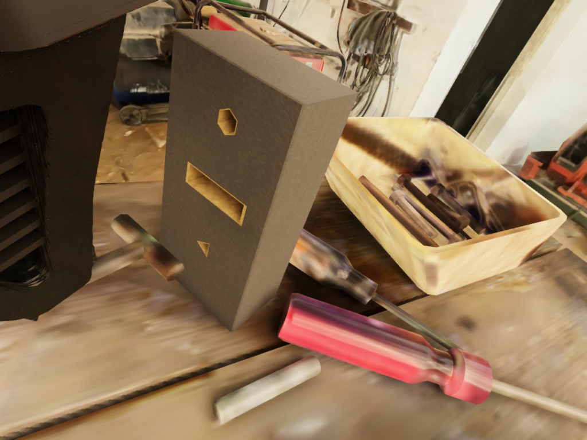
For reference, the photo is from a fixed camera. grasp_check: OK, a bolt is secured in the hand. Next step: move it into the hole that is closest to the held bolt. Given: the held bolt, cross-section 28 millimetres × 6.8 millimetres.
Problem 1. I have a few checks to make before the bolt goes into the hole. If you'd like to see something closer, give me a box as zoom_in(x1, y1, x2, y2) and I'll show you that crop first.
zoom_in(20, 30, 300, 310)
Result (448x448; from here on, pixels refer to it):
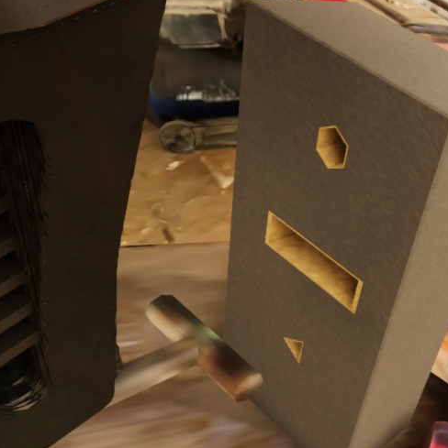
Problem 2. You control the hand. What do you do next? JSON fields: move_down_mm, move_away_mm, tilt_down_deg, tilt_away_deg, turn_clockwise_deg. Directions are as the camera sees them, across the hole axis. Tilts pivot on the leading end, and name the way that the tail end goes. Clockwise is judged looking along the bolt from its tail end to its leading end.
{"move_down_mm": -7.6, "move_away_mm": 3.6, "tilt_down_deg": 1, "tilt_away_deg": 2, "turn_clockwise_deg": 1}
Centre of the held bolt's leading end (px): (218, 339)
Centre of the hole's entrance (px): (310, 261)
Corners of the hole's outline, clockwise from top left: (272, 214), (358, 280), (351, 309), (268, 244)
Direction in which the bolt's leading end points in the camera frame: [0.58, -0.34, 0.74]
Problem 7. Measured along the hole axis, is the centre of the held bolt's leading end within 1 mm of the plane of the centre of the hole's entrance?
No
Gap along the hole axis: 32 mm
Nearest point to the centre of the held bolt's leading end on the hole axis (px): (193, 309)
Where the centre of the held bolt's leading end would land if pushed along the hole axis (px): (332, 285)
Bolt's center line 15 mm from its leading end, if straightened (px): (146, 373)
